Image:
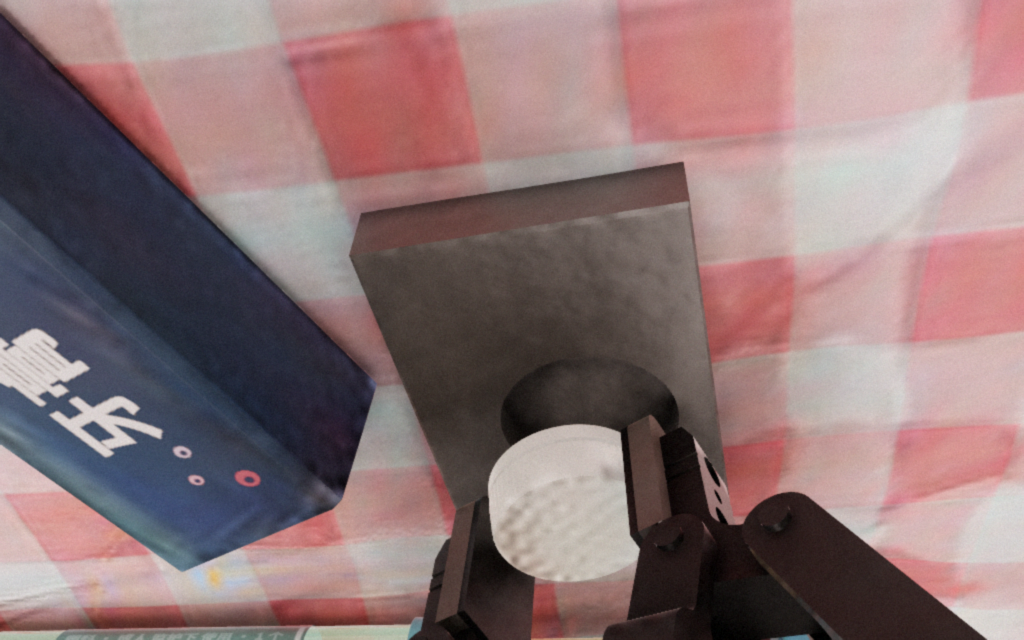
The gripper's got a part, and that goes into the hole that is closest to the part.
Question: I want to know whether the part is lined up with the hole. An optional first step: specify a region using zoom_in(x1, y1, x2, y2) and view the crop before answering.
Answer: zoom_in(390, 200, 750, 560)
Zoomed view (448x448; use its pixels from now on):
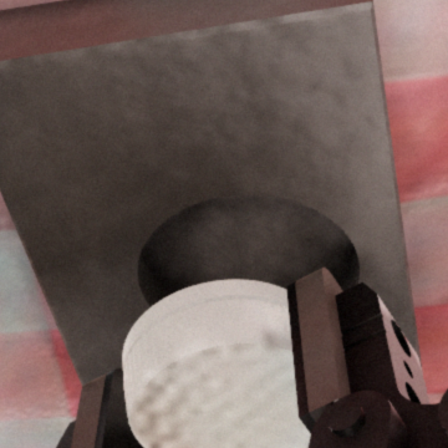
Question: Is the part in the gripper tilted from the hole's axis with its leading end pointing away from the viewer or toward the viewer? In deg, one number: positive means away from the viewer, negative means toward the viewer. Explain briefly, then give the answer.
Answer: Leading end at (224, 352)
10 mm back along its center line: (231, 396)
If it were straight, that would be at (224, 398)
The difference has a component of 1.5 px toward the viewer
At about 3.71 px/mm, that's 1.5 / 3.71 = 0.4 mm
Its rear end leans asin(0.4 / 10) = 2° that way, so its leading end points away from the viewer
Final answer: 2
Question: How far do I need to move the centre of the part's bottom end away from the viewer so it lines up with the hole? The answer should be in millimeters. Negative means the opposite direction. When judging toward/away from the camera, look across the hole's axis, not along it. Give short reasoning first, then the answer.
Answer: Leading end at (224, 352), hole at (247, 275)
Gap along the axis ≈ 14.7 mm
Pushed straight in, it lands at (224, 289)
Its miss has a component of 13.7 px away from the viewer
Scale that way ≈ 3.76 px/mm
Offset = 13.7 / 3.76 = 3.6 mm
Final answer: -3.6
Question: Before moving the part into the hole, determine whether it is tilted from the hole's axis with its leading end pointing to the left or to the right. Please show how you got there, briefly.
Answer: Leading end at (224, 352)
10 mm back along its center line: (231, 396)
If it were straight, that would be at (224, 398)
The difference has a component of 7.3 px to the right
At about 5.98 px/mm, that's 7.3 / 5.98 = 1.2 mm
Its rear end leans asin(1.2 / 10) = 7° that way, so its leading end points to the left
Final answer: left
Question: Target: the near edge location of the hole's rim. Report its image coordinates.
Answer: (248, 194)
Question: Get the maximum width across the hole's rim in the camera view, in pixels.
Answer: 222
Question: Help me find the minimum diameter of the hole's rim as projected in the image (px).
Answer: 152
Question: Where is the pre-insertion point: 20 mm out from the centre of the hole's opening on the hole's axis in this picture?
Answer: (249, 362)
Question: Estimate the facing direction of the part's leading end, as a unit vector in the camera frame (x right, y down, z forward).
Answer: [-0.07, -0.62, 0.78]
